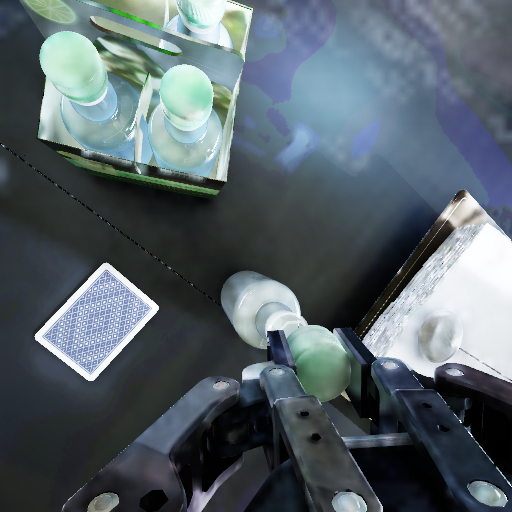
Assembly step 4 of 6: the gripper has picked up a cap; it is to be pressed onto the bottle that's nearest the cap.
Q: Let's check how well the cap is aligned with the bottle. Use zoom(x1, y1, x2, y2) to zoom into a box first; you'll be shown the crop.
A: zoom(250, 290, 360, 400)
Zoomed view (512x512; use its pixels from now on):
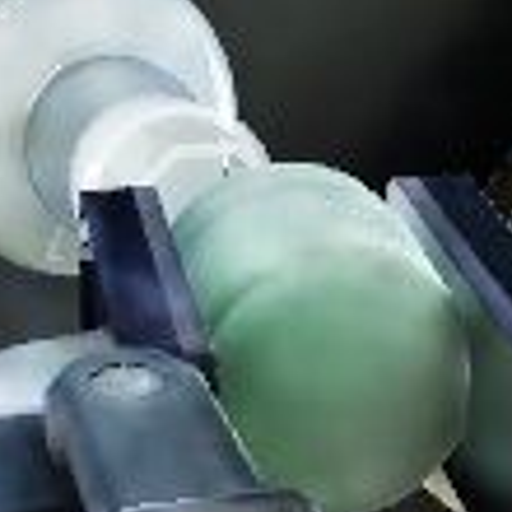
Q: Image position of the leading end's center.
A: (280, 287)
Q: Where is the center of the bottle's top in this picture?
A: (207, 228)
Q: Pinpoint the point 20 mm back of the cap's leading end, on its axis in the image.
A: (332, 391)
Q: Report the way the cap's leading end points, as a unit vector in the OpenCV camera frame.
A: [-0.07, -0.18, 0.98]
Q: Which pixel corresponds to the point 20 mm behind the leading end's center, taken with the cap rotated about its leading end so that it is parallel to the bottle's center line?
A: (360, 357)
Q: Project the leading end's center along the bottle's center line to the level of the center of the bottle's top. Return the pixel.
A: (184, 202)
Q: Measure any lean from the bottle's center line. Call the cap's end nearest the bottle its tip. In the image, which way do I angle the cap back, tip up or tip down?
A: Tip down
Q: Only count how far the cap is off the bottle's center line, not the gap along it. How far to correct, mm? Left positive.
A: -2.7 mm
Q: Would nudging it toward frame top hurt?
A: Yes
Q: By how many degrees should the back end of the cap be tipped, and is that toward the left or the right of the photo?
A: 6.7°, toward the right.
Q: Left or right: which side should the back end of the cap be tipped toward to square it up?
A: Right
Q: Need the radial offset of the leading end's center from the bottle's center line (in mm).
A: 4.1 mm
